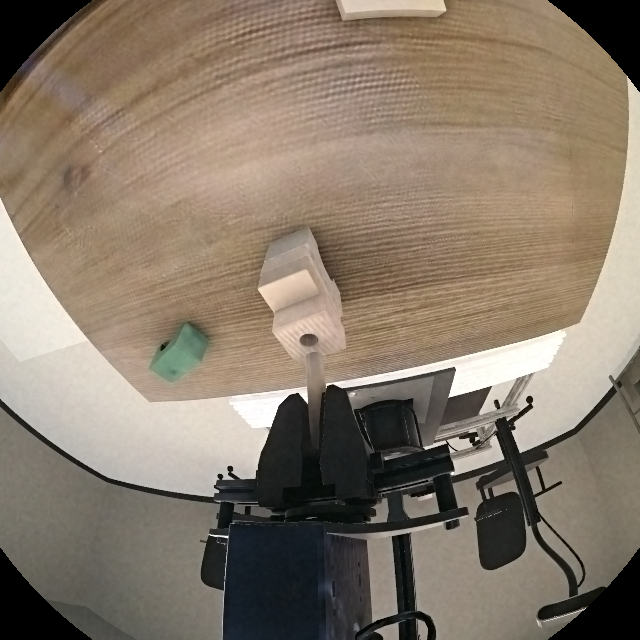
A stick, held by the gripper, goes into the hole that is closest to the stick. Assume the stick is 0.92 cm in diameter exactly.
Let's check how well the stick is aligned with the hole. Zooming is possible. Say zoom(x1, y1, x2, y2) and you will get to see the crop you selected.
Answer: zoom(260, 320, 370, 430)
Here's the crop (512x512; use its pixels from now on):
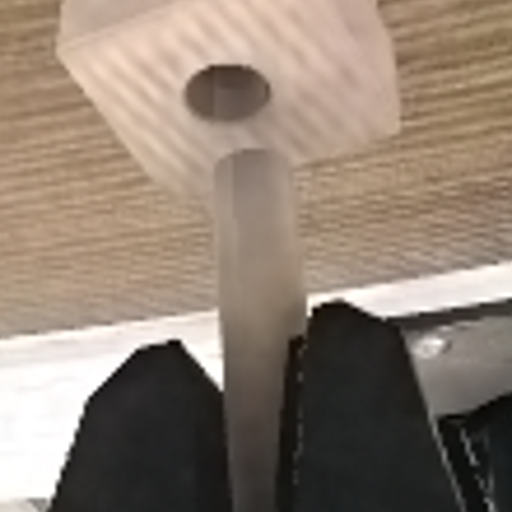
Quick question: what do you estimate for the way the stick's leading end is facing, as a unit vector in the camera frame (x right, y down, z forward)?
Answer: [-0.08, -0.74, 0.67]
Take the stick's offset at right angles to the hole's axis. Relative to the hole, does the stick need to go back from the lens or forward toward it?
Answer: Forward toward the lens, 5.5 mm.
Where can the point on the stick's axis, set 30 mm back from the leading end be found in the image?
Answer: (272, 417)
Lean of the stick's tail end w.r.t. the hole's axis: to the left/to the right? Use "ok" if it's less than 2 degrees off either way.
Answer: Right
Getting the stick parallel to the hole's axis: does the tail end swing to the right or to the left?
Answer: Left
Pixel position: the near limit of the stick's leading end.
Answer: (252, 146)
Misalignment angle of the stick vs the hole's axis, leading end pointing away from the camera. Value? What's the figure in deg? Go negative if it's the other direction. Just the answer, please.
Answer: -7
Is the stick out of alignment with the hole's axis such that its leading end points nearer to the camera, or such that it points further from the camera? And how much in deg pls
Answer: Nearer, 7 degrees
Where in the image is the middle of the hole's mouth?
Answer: (227, 97)
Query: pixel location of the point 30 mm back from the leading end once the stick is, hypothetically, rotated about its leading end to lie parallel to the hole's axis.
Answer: (256, 402)
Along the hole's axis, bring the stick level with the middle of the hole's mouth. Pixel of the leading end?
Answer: (251, 130)
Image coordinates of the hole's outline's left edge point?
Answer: (184, 97)
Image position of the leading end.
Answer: (251, 170)
